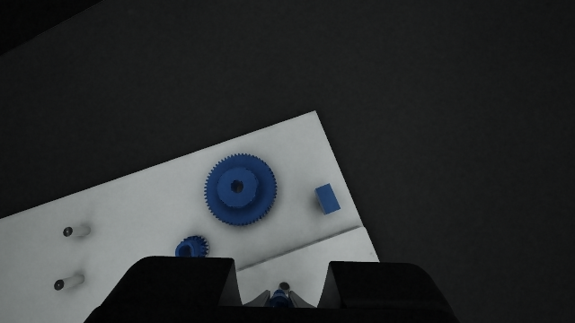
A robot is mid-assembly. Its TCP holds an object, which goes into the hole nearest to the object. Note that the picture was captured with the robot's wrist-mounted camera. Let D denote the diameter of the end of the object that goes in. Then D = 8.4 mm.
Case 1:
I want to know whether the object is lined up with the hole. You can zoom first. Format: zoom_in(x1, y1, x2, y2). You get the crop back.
zoom_in(240, 223, 340, 323)
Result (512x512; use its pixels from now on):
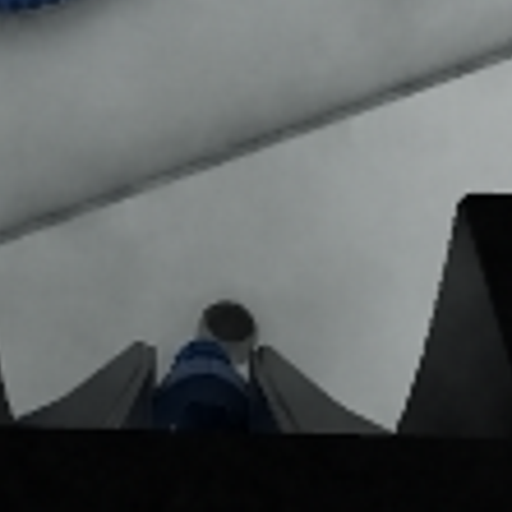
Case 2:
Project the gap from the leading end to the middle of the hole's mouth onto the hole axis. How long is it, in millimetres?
Can't tell exactly from nearly end-on: probably 1 to 23 mm. A look from the side would settle it.
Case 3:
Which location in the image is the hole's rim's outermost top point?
(226, 301)
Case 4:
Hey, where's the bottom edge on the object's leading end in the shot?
(201, 406)
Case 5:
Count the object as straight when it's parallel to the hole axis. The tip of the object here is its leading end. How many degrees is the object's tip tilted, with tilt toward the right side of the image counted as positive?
-4°
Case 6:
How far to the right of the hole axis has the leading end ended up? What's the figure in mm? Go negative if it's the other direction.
-2.1
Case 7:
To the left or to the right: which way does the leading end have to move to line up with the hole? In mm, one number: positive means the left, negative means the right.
-2.1
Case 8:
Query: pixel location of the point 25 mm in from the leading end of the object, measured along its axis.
(198, 424)
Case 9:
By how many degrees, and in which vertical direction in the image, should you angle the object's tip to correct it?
3° up
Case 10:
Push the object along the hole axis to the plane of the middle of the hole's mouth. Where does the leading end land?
(211, 336)
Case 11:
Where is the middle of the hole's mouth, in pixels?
(226, 335)
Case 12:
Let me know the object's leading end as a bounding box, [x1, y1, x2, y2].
[171, 338, 232, 405]
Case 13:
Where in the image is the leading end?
(201, 371)
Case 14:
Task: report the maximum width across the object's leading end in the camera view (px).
68 px
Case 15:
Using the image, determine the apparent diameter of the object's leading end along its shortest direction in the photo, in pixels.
60 px
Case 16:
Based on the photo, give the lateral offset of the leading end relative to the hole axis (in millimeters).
2.1 mm
